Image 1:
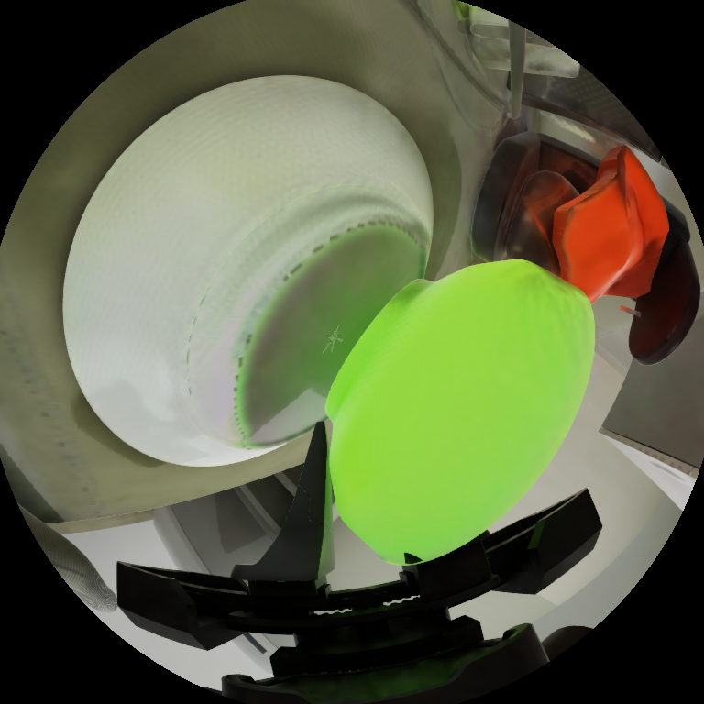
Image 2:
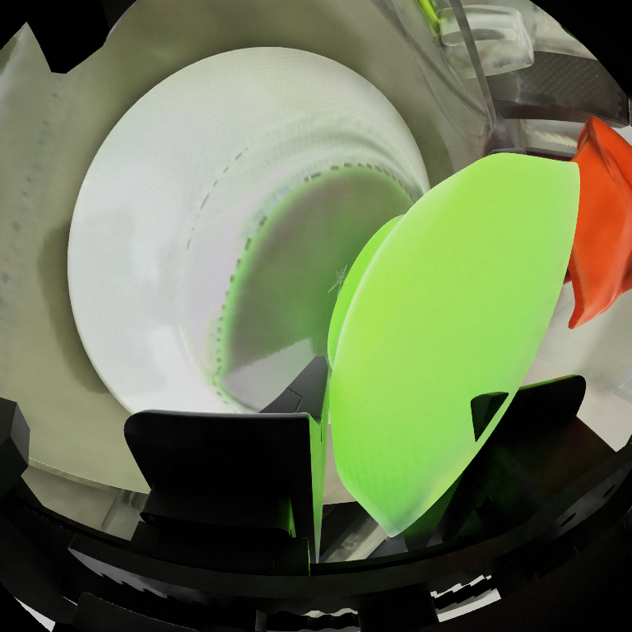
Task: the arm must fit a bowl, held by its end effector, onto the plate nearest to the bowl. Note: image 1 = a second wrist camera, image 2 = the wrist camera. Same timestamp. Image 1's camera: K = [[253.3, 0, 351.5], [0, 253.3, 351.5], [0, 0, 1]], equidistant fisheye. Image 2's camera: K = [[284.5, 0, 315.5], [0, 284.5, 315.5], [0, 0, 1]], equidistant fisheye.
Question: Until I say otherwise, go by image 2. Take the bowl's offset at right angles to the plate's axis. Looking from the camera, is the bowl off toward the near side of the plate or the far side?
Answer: Far side
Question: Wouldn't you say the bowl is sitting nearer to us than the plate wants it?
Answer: No
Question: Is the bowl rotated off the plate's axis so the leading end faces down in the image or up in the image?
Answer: Up
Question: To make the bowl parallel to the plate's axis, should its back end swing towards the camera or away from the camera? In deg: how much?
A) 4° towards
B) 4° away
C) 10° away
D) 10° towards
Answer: D
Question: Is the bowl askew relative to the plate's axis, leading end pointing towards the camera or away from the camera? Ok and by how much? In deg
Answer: Towards, 10°
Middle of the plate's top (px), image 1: (338, 340)
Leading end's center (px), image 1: (378, 349)
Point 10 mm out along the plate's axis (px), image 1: (352, 352)
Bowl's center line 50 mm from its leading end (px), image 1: (456, 406)
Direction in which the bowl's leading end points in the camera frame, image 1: [-0.78, -0.57, 0.27]
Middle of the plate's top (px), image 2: (345, 280)
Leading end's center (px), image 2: (388, 301)
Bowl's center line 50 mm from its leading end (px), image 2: (483, 349)
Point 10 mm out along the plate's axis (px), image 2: (361, 286)
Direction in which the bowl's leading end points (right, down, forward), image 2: [-0.70, -0.42, 0.57]
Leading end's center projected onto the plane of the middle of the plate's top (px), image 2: (369, 294)
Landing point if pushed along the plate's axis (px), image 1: (362, 337)
